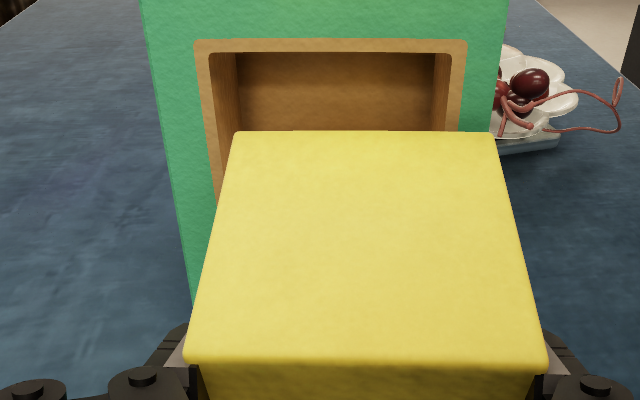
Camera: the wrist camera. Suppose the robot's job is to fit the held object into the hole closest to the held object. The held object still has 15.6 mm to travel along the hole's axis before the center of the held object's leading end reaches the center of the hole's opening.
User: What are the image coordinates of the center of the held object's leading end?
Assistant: (359, 220)

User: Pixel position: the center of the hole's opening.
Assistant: (329, 161)

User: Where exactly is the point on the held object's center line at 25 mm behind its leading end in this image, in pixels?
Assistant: (359, 284)

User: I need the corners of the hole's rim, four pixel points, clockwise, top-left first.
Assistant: (207, 50), (453, 52), (431, 252), (231, 247)

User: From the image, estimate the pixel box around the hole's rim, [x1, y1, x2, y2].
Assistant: [207, 50, 453, 252]

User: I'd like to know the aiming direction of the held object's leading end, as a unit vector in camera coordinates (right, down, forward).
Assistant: [0.05, -0.69, 0.72]

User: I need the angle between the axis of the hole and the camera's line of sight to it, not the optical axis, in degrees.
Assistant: 30

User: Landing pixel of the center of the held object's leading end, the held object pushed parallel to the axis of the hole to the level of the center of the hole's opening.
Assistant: (359, 193)

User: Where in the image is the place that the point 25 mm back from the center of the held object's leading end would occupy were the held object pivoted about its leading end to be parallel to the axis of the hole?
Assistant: (358, 273)

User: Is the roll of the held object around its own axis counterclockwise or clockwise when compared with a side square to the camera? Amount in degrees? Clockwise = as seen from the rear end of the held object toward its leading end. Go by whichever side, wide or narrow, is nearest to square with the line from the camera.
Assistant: 1° clockwise

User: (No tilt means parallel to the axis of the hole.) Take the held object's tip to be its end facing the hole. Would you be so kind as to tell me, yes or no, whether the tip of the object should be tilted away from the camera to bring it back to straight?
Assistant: Yes

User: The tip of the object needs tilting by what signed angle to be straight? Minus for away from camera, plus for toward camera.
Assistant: -10°

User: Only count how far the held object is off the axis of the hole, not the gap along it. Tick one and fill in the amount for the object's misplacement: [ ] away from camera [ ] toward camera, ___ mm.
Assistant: Away from camera, 12 mm

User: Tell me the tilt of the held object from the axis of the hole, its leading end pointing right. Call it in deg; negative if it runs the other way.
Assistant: -1
